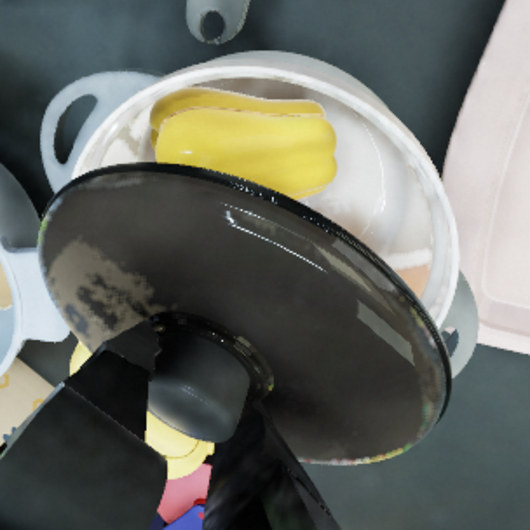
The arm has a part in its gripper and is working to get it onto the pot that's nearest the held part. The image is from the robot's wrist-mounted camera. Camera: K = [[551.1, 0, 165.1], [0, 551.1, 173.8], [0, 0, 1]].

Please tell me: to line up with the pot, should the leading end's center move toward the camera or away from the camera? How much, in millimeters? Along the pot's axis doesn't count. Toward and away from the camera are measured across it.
Toward, 8.6 mm
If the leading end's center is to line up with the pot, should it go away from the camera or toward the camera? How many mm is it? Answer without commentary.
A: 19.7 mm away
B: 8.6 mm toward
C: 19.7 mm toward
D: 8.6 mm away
B
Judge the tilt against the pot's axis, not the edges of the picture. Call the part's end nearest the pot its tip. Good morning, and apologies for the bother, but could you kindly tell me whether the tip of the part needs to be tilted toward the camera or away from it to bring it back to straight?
Away
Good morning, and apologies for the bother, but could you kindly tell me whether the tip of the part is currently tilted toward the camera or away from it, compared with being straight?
Toward
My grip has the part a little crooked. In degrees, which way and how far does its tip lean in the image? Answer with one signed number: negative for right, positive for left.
-6°
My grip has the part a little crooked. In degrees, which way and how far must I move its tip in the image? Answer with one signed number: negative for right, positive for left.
6°
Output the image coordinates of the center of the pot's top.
[242, 259]
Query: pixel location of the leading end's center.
[220, 321]
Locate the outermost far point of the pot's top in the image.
[200, 394]
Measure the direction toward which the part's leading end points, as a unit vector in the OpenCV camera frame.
[0.43, -0.62, 0.65]
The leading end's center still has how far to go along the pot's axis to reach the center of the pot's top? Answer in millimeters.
19.8 mm
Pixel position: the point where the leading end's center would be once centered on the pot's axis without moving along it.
[230, 298]
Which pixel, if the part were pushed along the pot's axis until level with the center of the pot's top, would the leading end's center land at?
[233, 281]
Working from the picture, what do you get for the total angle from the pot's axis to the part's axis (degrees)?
21°
